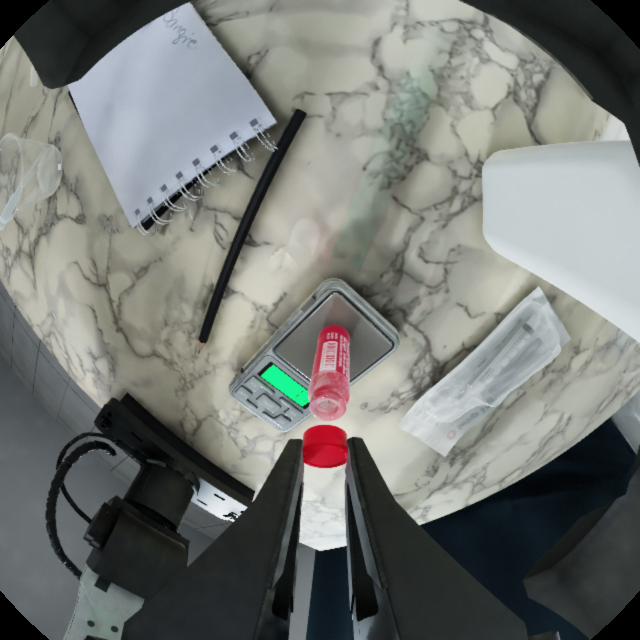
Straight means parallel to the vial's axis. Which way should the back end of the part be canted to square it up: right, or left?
It should be canted left.
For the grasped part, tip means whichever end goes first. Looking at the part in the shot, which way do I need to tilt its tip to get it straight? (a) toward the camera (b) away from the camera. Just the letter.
b
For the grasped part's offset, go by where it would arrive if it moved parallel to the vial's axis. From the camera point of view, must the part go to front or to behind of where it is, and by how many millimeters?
To behind, 3 mm
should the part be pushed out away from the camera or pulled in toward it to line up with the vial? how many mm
pushed out away from the camera, 3 mm
